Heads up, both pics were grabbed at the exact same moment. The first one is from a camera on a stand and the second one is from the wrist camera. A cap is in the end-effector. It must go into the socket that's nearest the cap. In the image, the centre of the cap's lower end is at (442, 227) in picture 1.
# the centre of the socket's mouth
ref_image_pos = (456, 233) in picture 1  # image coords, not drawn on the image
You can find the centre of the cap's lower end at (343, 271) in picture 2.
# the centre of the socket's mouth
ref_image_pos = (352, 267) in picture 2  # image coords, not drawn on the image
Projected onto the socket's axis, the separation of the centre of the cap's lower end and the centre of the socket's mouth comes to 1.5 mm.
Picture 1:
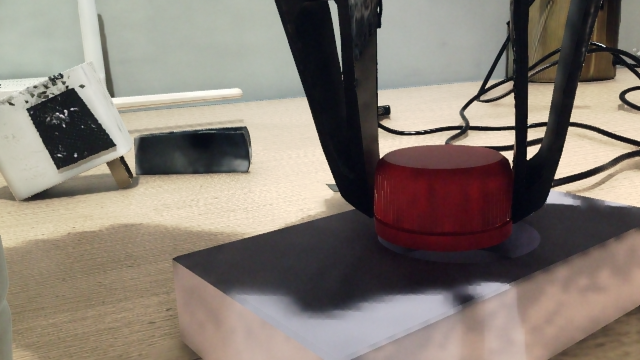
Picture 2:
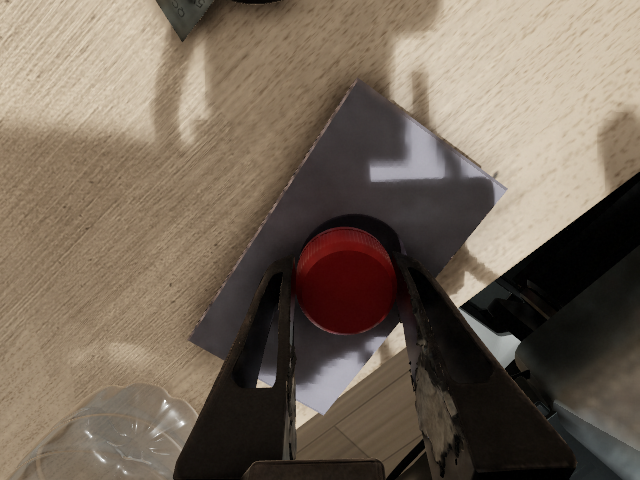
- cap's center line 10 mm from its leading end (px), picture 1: (442, 185)
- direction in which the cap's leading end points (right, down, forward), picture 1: [0.05, 0.97, 0.24]
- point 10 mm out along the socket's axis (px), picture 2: (355, 278)
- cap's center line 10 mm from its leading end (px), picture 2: (345, 283)
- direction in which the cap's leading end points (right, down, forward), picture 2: [0.00, -0.29, 0.96]
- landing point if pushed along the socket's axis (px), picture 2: (343, 269)
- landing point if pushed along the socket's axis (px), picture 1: (442, 233)
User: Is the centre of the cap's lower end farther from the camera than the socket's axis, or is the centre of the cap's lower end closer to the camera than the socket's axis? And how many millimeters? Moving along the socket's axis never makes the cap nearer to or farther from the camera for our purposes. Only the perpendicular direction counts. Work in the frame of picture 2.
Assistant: 0 mm
